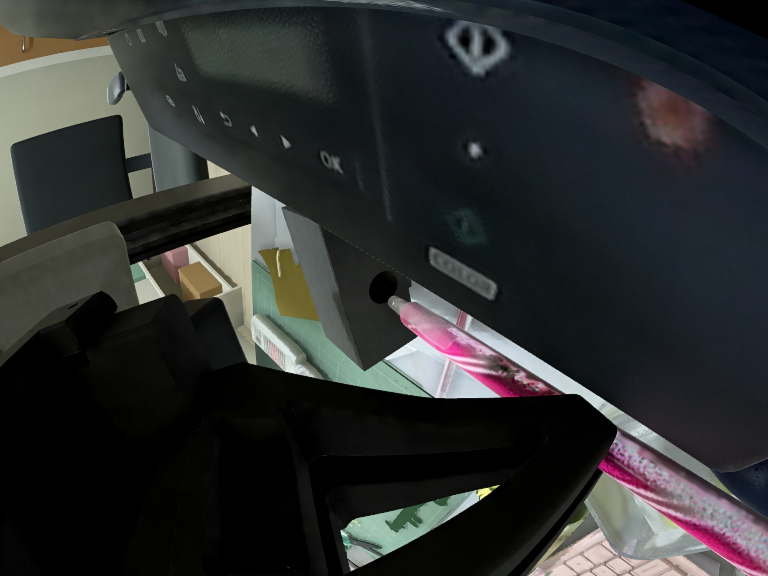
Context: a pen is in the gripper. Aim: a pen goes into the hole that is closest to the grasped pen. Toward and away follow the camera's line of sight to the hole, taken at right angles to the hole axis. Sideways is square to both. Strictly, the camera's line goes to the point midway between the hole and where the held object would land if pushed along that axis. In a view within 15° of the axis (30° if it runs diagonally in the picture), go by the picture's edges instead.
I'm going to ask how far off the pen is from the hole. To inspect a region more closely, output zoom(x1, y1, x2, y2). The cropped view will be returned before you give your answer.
zoom(310, 210, 460, 360)
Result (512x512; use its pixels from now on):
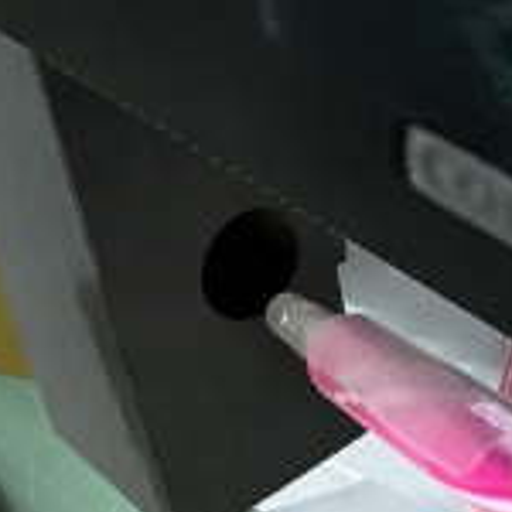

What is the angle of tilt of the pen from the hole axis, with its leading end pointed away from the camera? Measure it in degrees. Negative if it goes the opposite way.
12

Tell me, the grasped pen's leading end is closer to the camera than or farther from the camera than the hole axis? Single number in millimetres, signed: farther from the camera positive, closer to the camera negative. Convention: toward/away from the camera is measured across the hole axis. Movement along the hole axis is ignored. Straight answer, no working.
-2.8

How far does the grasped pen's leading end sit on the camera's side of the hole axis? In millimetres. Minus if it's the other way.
2.8

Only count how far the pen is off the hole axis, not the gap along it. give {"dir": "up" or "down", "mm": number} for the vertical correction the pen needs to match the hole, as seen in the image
{"dir": "up", "mm": 3.0}

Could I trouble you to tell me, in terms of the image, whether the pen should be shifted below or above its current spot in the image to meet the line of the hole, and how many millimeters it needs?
Above, 3.0 mm

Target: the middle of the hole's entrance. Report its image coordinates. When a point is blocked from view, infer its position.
(251, 264)

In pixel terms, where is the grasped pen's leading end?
(285, 312)

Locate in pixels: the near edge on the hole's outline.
(211, 241)

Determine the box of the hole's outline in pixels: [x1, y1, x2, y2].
[202, 207, 298, 321]

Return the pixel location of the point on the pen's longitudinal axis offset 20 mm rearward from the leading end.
(370, 370)

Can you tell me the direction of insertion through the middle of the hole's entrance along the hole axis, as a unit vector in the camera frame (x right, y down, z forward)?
[-0.58, -0.33, 0.75]

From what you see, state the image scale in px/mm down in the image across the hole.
7.9

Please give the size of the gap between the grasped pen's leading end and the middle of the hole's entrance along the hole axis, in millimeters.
12.7

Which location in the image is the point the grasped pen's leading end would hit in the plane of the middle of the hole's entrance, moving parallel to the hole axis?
(225, 277)
